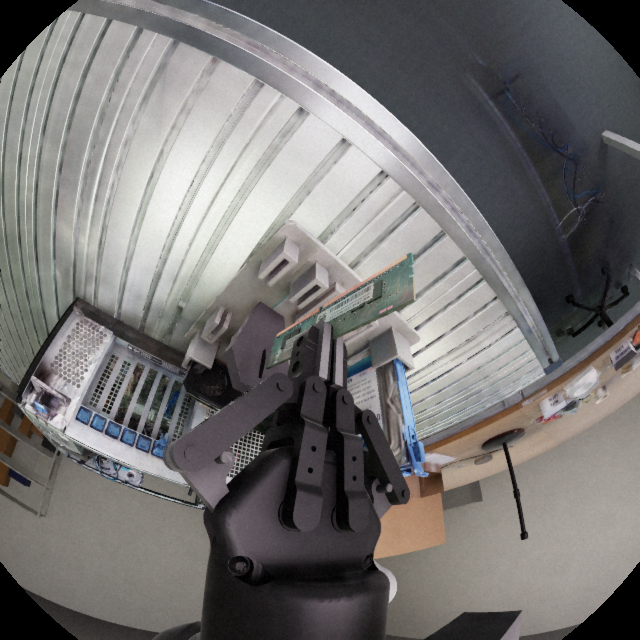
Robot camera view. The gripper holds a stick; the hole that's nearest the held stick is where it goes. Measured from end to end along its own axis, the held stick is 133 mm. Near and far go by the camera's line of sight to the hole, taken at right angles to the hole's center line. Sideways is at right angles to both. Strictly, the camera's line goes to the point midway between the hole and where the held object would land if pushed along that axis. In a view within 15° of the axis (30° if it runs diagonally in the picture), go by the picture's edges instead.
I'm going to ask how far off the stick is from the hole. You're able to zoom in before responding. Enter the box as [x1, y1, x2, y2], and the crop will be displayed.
[210, 240, 380, 410]
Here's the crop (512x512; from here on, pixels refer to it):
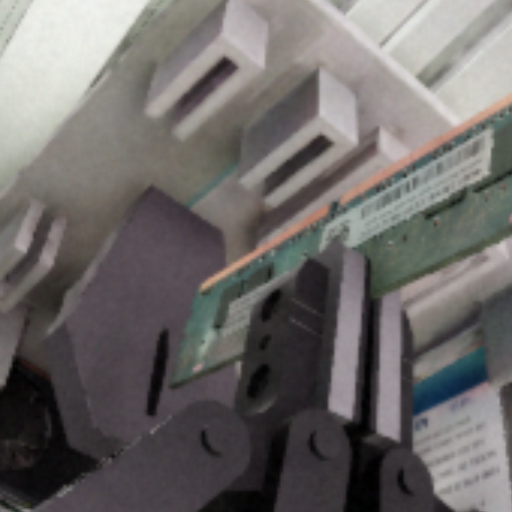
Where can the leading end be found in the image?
[185, 336]
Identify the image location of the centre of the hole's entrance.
[158, 370]
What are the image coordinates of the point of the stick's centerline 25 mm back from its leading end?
[234, 310]
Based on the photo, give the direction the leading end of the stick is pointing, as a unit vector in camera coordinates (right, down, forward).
[-0.61, 0.34, 0.71]
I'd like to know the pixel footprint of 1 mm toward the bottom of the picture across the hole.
3.4
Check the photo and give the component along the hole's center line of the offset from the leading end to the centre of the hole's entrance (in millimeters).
25.9 mm
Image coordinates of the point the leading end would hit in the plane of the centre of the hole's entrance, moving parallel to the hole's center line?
[131, 375]
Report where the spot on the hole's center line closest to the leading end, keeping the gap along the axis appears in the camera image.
[213, 332]
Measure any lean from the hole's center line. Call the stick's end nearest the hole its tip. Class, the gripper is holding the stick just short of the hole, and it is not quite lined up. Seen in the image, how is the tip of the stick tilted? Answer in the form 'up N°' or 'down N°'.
up 4°
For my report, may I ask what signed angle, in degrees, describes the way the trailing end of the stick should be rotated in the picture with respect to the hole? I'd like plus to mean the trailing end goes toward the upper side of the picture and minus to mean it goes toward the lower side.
+4°
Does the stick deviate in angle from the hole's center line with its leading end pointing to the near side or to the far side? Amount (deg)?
far side, 15°
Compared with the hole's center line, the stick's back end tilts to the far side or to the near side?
near side
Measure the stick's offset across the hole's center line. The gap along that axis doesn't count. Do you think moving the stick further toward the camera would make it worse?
Yes
